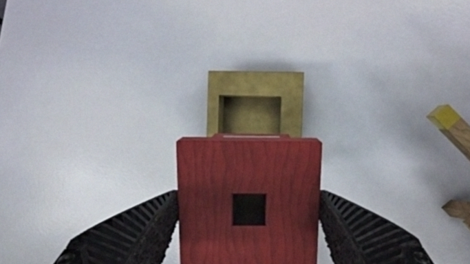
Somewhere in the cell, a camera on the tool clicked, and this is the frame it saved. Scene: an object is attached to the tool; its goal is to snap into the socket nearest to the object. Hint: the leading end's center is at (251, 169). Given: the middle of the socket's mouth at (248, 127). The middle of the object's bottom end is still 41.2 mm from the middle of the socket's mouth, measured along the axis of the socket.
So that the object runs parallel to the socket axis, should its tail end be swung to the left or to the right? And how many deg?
7.5° left
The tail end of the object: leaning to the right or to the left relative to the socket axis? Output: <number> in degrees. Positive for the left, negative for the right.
-7.5
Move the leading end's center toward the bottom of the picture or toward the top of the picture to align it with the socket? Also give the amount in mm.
30 mm up
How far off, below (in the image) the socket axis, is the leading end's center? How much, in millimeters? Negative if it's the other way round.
30
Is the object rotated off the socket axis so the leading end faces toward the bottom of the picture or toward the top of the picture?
Up
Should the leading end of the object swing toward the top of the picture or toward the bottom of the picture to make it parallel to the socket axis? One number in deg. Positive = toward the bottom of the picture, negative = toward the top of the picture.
6.9
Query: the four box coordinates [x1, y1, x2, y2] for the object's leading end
[214, 133, 288, 204]
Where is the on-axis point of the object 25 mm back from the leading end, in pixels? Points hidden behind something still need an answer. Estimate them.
(250, 181)
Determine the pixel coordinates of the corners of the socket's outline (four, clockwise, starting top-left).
(218, 94), (281, 96), (279, 160), (217, 157)
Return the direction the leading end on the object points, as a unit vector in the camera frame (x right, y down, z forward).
[-0.02, -0.14, 0.99]
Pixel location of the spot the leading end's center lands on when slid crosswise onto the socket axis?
(239, 128)
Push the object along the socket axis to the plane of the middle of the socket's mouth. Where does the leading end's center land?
(258, 161)
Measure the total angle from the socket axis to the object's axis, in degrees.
10.2
